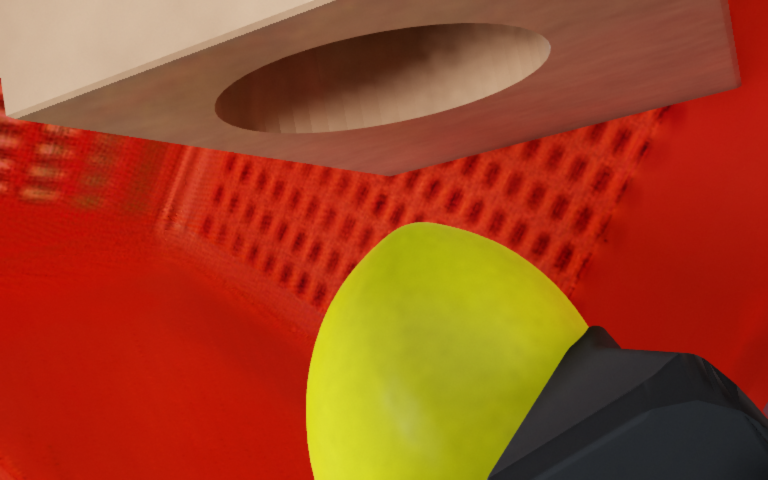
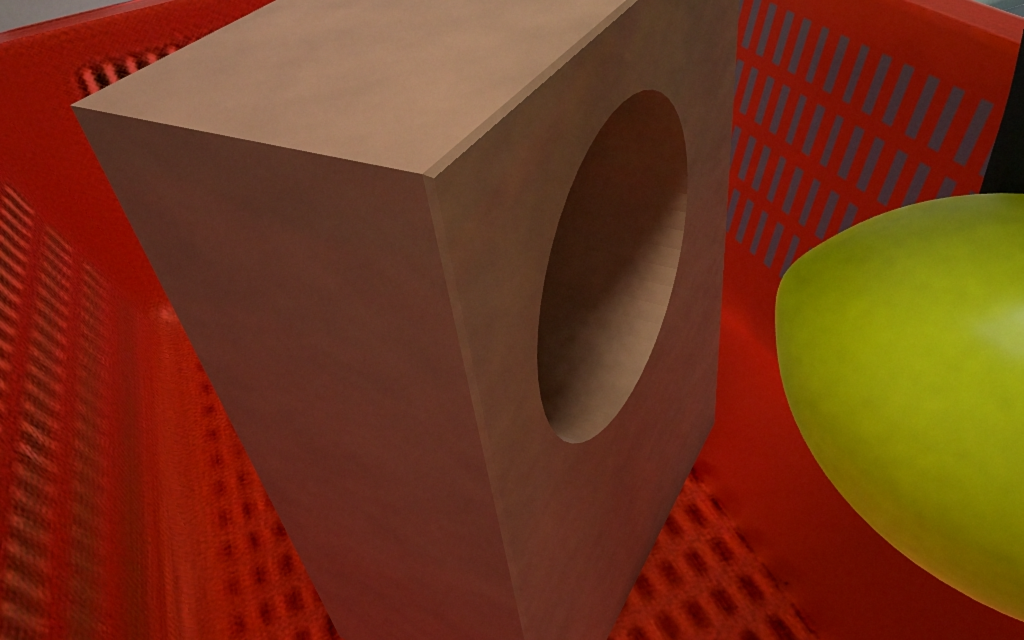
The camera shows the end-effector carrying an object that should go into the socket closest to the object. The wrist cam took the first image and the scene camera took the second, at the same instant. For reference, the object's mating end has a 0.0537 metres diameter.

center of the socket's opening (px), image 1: [383, 87]
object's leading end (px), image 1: [409, 224]
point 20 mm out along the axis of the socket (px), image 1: [403, 200]
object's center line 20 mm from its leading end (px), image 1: [439, 336]
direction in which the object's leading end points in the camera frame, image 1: [-0.26, -0.94, -0.21]
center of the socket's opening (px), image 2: [623, 272]
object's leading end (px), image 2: [783, 275]
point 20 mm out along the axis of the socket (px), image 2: [745, 301]
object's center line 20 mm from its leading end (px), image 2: [915, 342]
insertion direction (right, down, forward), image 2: [-0.86, -0.24, 0.45]
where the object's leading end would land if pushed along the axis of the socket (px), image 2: [628, 242]
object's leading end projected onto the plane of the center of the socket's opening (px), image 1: [383, 79]
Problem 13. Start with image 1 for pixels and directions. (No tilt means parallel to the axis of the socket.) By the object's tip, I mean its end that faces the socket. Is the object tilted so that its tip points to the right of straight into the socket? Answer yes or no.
no
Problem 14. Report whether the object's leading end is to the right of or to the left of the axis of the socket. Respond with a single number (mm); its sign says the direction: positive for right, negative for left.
0.3
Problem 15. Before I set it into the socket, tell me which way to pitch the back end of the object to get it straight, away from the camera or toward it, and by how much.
Toward the camera by 17°
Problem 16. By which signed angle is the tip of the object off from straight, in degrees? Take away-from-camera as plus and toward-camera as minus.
-17°
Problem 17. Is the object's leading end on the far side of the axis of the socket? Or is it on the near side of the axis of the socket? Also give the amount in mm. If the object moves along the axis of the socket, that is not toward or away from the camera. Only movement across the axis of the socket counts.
5.0 mm to the near side
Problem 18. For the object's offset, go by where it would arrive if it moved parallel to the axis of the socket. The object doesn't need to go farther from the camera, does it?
Yes, it does.
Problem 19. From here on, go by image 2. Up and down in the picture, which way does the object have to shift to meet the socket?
Down
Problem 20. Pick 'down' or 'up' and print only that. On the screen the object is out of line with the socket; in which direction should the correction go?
down
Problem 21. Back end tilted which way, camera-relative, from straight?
Away from the camera.
